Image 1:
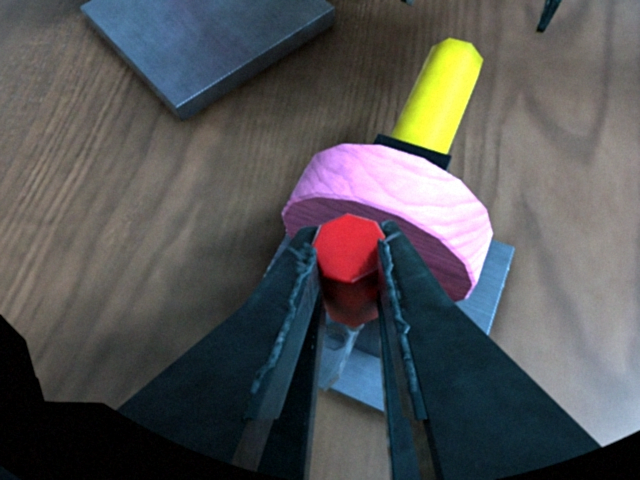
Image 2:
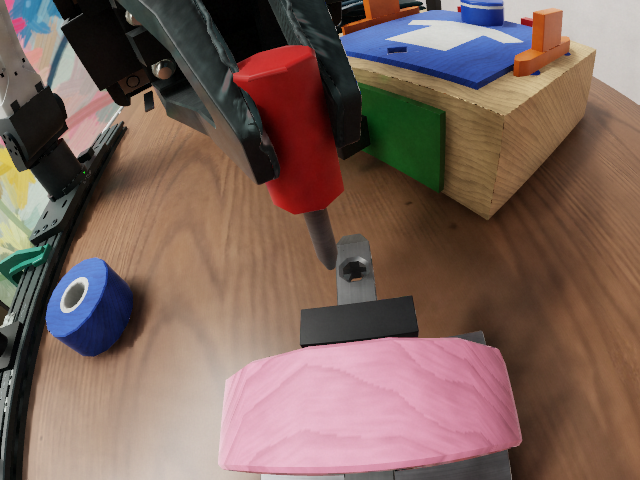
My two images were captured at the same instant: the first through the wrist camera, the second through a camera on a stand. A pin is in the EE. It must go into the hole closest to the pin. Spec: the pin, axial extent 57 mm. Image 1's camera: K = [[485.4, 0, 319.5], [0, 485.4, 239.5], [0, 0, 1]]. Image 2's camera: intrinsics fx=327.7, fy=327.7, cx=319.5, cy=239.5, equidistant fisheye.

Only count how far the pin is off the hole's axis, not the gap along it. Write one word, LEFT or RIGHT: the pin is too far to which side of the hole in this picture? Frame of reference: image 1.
RIGHT
